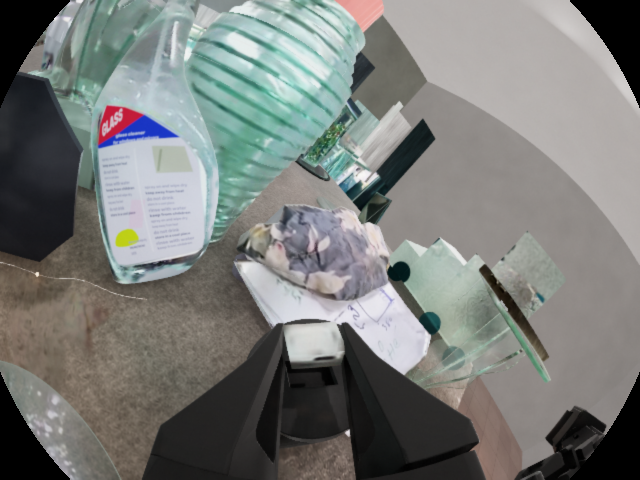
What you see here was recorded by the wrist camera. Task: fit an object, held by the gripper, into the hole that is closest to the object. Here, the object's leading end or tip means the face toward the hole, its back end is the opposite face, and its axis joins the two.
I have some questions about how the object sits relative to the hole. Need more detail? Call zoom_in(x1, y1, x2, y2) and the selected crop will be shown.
zoom_in(260, 300, 360, 400)
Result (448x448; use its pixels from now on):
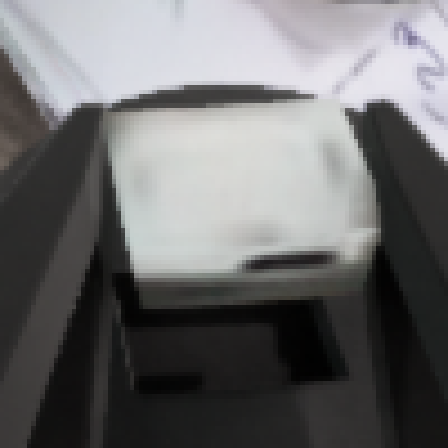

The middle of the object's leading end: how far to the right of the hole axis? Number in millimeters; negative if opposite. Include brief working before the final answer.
Leading end at (240, 240), hole at (226, 327)
Gap along the axis ≈ 21.3 mm
Pushed straight in, it lands at (240, 308)
Its miss has a component of 13.9 px right
Scale that way ≈ 7.95 px/mm
Offset = 13.9 / 7.95 = 1.7 mm
Answer: +1.7

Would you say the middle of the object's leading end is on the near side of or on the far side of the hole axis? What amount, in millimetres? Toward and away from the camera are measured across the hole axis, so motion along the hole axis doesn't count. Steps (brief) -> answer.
Leading end at (240, 240), hole at (226, 327)
Gap along the axis ≈ 21.3 mm
Pushed straight in, it lands at (240, 308)
Its miss has a component of 18.9 px to the far side
Scale that way ≈ 7.07 px/mm
Offset = 18.9 / 7.07 = 2.7 mm
Answer: 2.7 mm to the far side

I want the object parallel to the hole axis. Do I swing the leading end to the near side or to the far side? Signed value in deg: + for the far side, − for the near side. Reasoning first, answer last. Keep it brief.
Leading end at (240, 240)
10 mm back along its center line: (240, 202)
If it were straight, that would be at (240, 200)
The difference has a component of 1.5 px to the near side
At about 8.41 px/mm, that's 1.5 / 8.41 = 0.2 mm
Its back end leans asin(0.2 / 10) = 1° that way, so its leading end points to the far side
Answer: -1
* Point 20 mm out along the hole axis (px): (225, 266)
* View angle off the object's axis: 24°
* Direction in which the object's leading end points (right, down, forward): [-0.03, 0.78, 0.63]
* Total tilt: 1°
